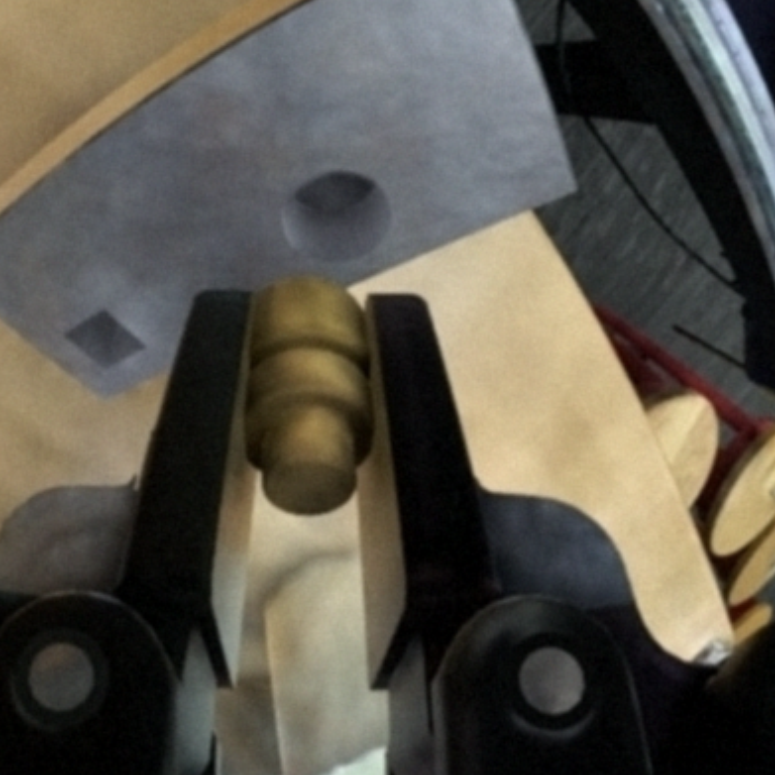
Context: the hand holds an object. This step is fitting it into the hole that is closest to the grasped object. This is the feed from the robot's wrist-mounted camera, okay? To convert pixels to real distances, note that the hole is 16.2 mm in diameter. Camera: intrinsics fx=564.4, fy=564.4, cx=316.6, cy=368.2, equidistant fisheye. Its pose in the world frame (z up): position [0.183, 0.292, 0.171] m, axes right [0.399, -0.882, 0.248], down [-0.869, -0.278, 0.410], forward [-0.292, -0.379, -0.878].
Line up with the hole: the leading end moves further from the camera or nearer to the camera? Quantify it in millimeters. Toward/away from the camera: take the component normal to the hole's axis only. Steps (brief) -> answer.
Leading end at [303, 330], hole at [336, 219]
Gap along the axis ≈ 20.9 mm
Pushed straight in, it lands at [299, 230]
Its miss has a component of 7.9 px further from the camera
Scale that way ≈ 5.58 px/mm
Offset = 7.9 / 5.58 = 1.4 mm
So: Nearer, 1.4 mm

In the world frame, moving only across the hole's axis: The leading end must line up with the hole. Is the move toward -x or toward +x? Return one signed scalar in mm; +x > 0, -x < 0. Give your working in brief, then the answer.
Move to the right ≈ 5.5 mm, along [0.47, -0.85, 0.24]
Move further from the camera ≈ -1.4 mm, along [-0.76, -0.52, -0.38]
x: 5.5 × 0.47 + -1.4 × -0.76 = 3.6 mm
So: 3.6

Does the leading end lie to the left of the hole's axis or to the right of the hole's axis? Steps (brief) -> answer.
Leading end at [303, 330], hole at [336, 219]
Gap along the axis ≈ 20.9 mm
Pushed straight in, it lands at [299, 230]
Its miss has a component of 37.9 px to the left
Scale that way ≈ 6.86 px/mm
Offset = 37.9 / 6.86 = 5.5 mm
So: Left

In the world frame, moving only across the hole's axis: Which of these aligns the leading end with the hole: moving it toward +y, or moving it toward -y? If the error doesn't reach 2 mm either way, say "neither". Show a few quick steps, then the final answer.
Move to the right ≈ 5.5 mm, along [0.47, -0.85, 0.24]
Move further from the camera ≈ -1.4 mm, along [-0.76, -0.52, -0.38]
y: 5.5 × -0.85 + -1.4 × -0.52 = -3.9 mm
So: -y

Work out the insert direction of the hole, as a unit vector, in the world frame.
[0.45, 0.00, -0.89]

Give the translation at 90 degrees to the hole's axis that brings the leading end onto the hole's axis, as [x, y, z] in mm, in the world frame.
[3.7, -4.0, 1.8]

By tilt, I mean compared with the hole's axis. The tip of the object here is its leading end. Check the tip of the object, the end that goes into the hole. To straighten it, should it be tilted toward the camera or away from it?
Toward the camera

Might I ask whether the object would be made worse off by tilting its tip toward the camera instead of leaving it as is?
No

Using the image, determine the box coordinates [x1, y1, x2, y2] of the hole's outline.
[281, 170, 391, 262]

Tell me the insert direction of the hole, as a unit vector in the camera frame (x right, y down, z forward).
[-0.04, -0.76, 0.65]

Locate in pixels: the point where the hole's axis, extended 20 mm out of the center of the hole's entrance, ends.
[348, 313]

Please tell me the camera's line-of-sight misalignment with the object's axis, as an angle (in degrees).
35 deg

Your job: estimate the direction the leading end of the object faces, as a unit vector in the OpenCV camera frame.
[-0.04, -0.62, 0.78]
